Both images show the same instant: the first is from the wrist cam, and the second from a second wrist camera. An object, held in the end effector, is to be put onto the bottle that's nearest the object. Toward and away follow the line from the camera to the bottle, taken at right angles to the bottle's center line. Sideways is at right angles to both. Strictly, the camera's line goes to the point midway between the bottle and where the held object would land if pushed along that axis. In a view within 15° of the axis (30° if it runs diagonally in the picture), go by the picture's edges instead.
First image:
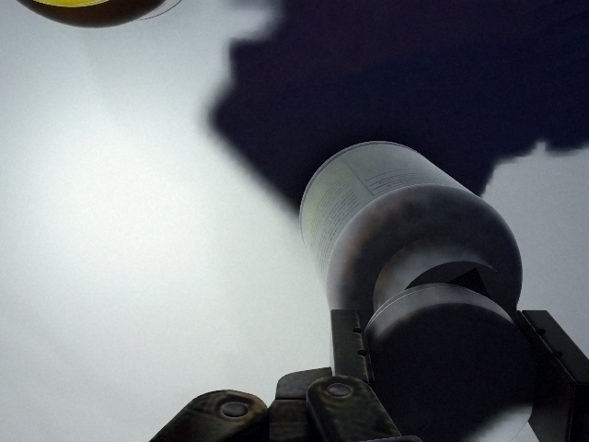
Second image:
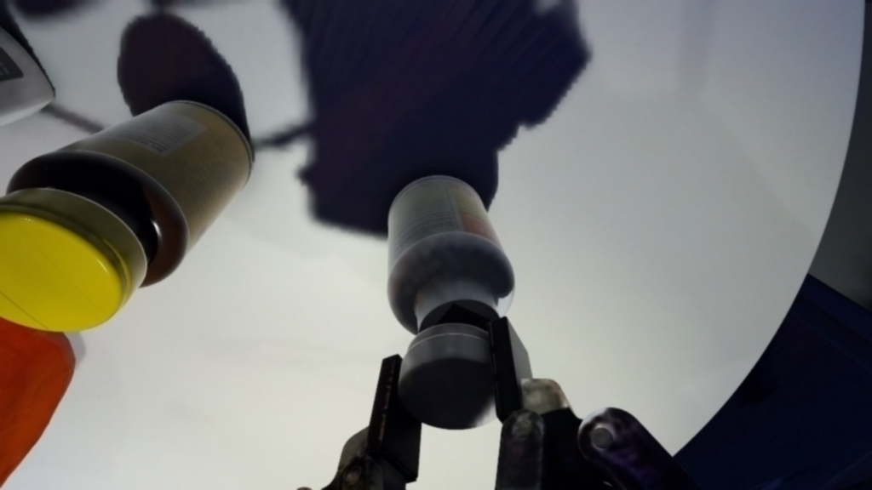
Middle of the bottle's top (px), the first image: (454, 321)
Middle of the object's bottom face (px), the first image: (435, 354)
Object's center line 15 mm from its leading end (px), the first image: (447, 384)
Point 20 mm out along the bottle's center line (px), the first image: (484, 361)
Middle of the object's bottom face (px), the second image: (454, 358)
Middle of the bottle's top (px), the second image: (460, 332)
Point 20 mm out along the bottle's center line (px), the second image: (469, 374)
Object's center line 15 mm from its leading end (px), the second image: (454, 392)
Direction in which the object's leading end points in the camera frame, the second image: [0.04, -0.54, 0.84]
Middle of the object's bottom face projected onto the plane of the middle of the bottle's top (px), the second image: (452, 347)
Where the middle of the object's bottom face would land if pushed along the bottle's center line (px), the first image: (428, 343)
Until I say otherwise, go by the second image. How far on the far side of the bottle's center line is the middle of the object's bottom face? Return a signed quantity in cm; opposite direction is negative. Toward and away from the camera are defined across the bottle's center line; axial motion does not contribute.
0.7
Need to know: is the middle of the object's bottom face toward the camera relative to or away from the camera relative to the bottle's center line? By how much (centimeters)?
Away, 0.7 cm
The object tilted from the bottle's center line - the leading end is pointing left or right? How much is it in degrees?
Right, 8 degrees
